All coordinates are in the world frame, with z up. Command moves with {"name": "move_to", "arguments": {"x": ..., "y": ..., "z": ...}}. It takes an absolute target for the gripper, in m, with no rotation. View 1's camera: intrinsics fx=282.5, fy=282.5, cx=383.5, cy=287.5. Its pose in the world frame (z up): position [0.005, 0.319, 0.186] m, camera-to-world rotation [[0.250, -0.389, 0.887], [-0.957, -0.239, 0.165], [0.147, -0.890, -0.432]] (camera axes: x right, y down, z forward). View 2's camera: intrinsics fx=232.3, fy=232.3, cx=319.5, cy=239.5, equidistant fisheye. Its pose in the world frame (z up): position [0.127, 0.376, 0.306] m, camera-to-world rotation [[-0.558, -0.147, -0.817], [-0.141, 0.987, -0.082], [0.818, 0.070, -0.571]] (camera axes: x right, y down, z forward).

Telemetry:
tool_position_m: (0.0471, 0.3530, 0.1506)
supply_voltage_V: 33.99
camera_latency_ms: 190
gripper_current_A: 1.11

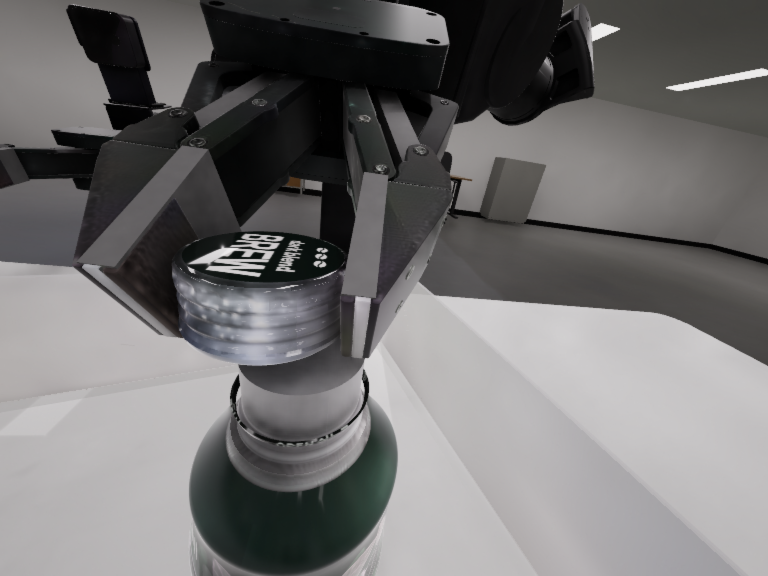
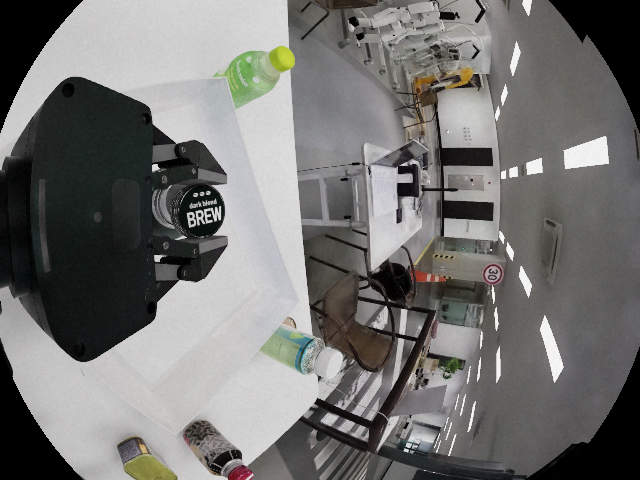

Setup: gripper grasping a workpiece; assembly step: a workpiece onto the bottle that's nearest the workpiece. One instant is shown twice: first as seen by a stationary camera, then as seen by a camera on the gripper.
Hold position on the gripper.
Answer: {"name": "move_to", "arguments": {"x": 0.0471, "y": 0.3530, "z": 0.1506}}
